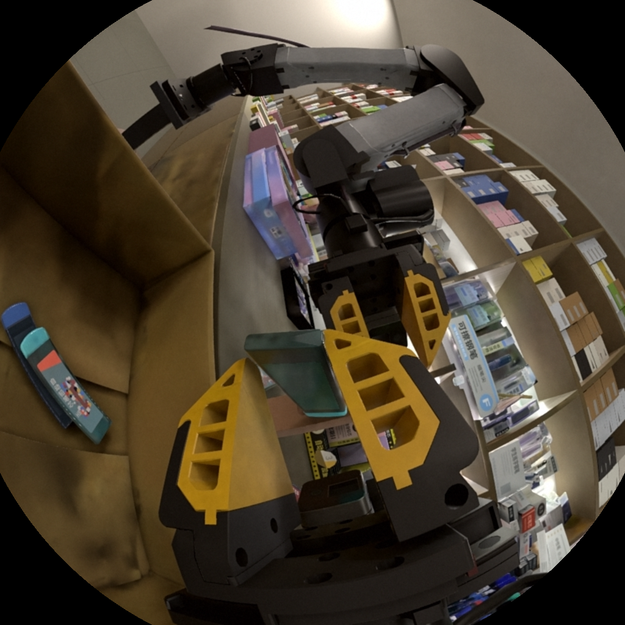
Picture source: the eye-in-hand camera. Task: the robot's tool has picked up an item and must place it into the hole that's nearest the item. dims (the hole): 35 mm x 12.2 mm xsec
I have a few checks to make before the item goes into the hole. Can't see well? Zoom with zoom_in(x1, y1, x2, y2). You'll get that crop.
zoom_in(250, 340, 410, 500)
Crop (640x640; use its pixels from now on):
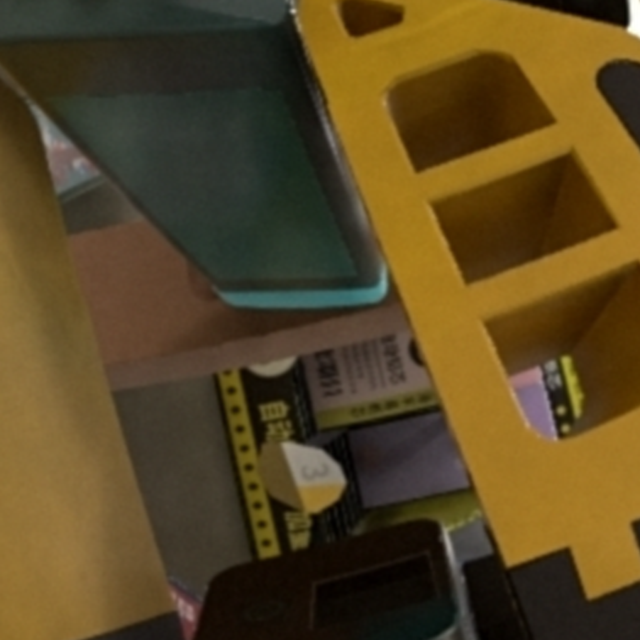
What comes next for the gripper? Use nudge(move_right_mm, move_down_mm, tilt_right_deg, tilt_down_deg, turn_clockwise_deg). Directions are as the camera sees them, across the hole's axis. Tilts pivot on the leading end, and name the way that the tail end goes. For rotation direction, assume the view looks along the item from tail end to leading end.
nudge(-10.8, -8.3, -6, 4, -11)
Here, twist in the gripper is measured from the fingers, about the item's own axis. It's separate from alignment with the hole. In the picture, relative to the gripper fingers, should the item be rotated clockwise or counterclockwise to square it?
It should be rotated counterclockwise.
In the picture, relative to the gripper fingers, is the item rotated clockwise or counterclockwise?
It's rotated clockwise.
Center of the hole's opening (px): [266, 259]
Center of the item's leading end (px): [308, 288]
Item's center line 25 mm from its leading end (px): [286, 256]
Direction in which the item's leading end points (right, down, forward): [0.20, 0.59, 0.78]
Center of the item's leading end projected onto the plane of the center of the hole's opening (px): [318, 295]
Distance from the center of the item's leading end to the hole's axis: 13.7 mm
